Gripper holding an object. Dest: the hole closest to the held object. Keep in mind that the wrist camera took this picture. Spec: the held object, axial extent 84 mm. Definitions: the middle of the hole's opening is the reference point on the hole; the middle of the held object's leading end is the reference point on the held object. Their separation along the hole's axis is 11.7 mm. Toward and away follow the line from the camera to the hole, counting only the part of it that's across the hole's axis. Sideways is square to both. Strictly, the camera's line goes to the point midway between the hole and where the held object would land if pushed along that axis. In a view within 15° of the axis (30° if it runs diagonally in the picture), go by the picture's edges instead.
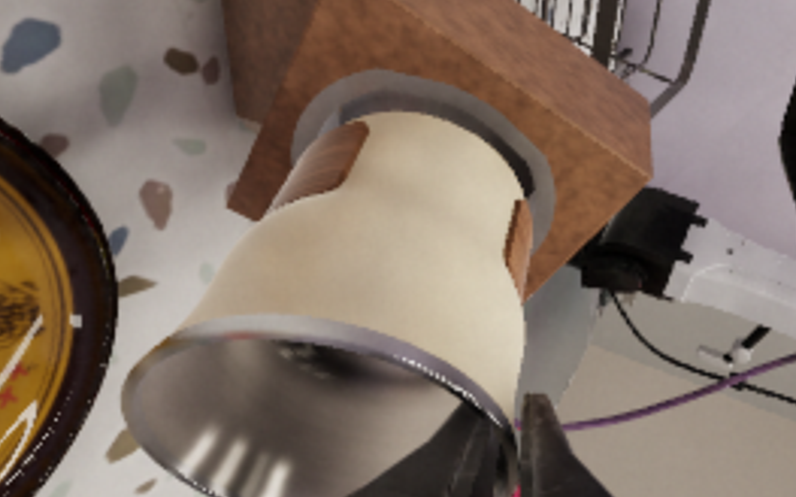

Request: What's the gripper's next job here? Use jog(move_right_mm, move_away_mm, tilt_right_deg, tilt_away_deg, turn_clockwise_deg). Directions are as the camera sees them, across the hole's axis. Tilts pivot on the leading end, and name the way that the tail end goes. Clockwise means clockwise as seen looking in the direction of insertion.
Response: jog(-0.3, 4.1, -1, 0, 0)
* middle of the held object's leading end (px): [421, 205]
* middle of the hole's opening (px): [425, 191]
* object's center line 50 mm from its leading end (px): [374, 331]
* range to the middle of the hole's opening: 20.6 cm
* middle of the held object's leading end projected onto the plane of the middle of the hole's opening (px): [429, 182]
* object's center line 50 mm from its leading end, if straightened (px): [371, 329]
